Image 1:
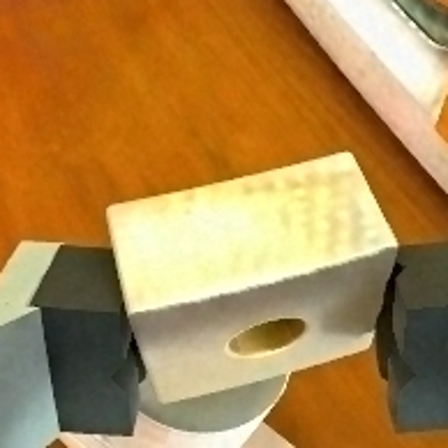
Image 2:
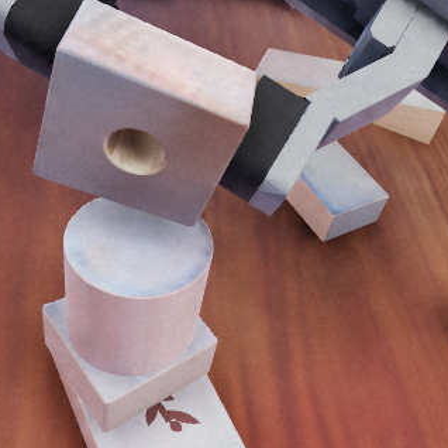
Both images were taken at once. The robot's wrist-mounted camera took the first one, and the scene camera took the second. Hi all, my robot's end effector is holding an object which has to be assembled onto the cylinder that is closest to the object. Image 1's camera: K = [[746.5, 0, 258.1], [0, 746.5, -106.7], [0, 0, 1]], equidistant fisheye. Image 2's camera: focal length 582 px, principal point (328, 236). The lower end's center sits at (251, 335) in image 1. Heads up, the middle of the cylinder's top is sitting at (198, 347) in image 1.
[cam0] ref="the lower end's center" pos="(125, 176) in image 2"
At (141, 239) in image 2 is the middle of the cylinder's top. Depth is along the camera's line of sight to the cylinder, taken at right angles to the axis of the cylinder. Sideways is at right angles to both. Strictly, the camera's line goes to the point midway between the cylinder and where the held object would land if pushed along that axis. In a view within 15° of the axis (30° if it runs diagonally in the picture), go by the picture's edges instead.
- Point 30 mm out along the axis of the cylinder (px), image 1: (235, 257)
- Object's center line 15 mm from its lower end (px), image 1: (250, 286)
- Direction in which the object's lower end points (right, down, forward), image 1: [0.00, 0.85, 0.53]
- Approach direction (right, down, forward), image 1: [-0.21, 0.82, 0.53]
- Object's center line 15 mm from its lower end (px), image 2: (145, 121)
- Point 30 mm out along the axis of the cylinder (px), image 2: (153, 121)
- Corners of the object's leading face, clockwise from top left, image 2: (57, 122), (205, 176), (193, 229), (30, 175)
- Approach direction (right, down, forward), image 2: [-0.29, 0.66, 0.69]
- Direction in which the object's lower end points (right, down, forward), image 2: [-0.47, 0.56, 0.68]
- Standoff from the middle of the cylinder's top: 12.5 mm
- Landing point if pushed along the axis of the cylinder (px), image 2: (122, 220)
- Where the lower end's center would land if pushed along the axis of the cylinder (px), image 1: (235, 365)
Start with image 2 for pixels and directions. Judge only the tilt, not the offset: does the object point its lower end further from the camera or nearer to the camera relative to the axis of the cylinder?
Further
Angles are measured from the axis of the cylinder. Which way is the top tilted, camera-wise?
Toward the camera.
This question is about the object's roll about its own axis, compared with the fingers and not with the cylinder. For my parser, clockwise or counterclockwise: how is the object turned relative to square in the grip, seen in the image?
counterclockwise
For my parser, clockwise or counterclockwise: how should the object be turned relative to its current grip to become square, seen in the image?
clockwise
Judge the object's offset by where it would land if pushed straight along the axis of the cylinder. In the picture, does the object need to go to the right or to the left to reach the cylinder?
It needs to go to the right.
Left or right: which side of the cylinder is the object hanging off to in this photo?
left
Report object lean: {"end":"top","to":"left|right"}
{"end":"top","to":"right"}
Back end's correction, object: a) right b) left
b
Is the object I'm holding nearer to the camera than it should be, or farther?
It's farther than it should be.
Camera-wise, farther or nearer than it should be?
Farther
